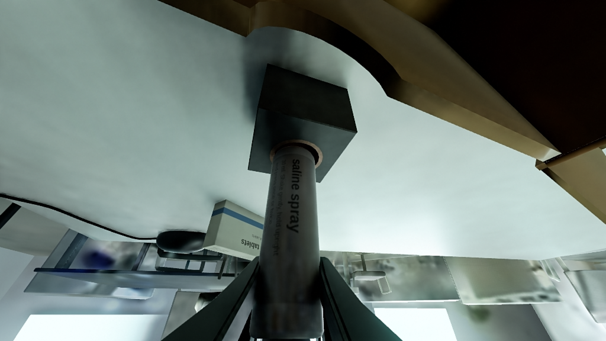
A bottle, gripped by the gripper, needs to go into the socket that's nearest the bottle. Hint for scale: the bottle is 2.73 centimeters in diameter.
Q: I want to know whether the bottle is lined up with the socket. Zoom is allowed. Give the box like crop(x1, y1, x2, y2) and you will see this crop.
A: crop(140, 81, 400, 341)
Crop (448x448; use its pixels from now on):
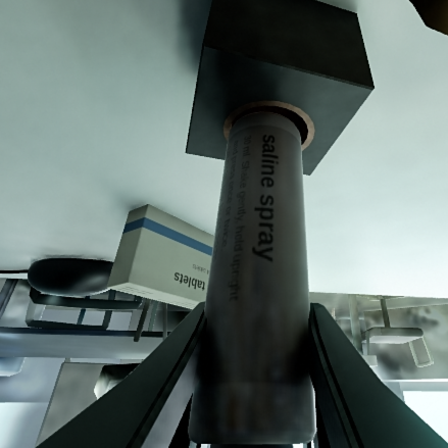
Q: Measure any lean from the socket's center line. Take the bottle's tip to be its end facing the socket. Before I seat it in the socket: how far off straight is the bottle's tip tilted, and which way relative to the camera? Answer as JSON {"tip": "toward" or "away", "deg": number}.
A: {"tip": "away", "deg": 4}
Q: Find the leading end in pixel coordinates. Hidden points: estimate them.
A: [264, 135]
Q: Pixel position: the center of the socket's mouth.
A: [269, 133]
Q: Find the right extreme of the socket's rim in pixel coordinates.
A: [308, 134]
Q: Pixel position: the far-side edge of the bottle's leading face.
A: [264, 157]
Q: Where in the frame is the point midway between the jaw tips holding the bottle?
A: [257, 324]
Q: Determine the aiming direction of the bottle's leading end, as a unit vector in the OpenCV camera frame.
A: [0.00, -0.77, 0.64]
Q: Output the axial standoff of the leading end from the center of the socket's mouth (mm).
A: 1.2
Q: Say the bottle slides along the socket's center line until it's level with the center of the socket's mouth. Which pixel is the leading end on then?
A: [264, 133]
